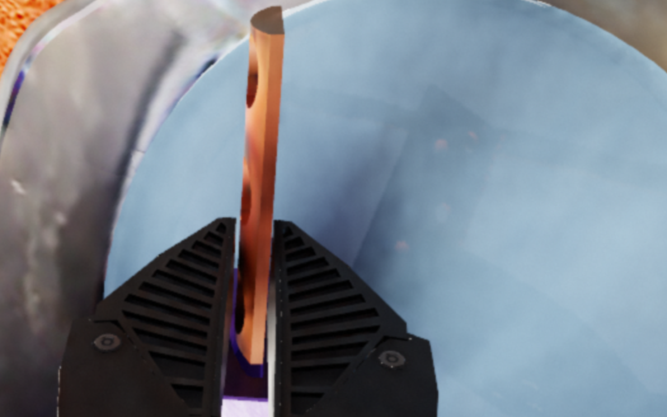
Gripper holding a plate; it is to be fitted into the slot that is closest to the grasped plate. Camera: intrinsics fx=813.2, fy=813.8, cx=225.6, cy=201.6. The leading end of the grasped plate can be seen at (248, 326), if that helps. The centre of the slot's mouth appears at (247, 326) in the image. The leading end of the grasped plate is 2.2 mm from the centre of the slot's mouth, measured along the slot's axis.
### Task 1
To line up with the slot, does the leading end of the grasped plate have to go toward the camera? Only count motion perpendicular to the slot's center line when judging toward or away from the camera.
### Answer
no
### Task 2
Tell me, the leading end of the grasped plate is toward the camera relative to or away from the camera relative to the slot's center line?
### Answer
toward
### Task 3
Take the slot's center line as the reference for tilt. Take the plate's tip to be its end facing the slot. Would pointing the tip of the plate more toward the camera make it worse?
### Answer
Yes
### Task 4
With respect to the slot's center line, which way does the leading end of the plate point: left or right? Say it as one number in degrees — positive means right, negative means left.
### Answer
1
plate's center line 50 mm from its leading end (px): (258, 132)
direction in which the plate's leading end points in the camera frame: [-0.03, 0.93, 0.36]
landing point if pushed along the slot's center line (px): (248, 332)
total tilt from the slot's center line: 10°
